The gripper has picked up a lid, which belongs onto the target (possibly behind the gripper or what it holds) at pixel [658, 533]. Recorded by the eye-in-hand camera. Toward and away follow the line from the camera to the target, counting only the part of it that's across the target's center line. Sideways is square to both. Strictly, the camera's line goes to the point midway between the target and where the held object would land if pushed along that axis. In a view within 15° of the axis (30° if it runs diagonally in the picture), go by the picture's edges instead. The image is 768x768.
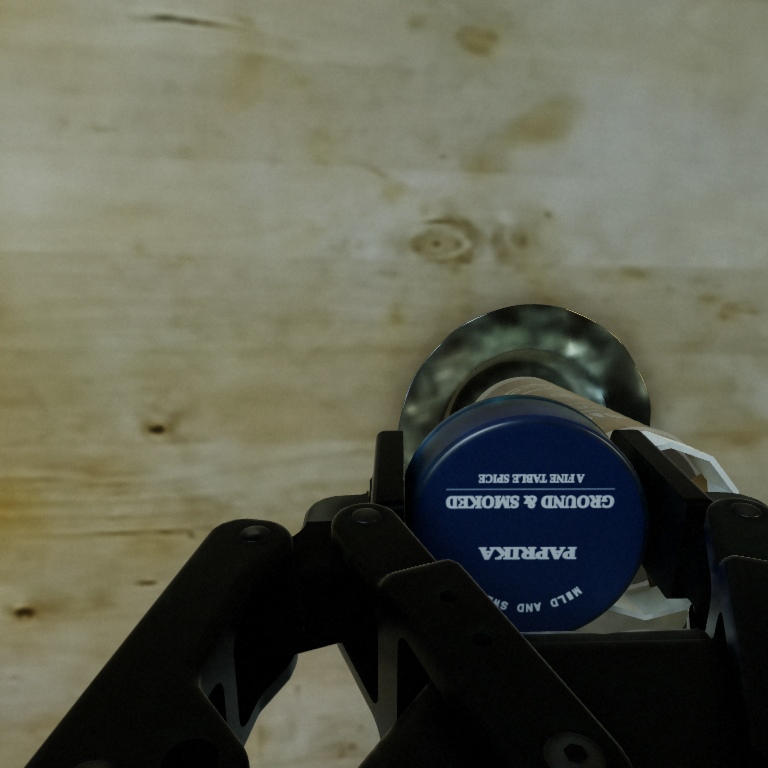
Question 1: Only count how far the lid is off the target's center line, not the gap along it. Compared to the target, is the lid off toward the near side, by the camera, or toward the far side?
Toward the near side, 37 mm.
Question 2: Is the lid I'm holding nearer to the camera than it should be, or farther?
It's nearer than it should be.
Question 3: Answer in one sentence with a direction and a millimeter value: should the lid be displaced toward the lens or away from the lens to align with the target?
It should be displaced 37 mm away from the lens.
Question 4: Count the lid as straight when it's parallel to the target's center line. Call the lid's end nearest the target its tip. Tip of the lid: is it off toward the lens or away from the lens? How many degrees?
Away from the lens, 4°
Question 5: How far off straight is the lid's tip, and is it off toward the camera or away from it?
4°, away from the camera
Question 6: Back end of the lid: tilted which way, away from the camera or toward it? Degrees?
Toward the camera, 4°
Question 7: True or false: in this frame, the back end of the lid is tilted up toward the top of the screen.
False
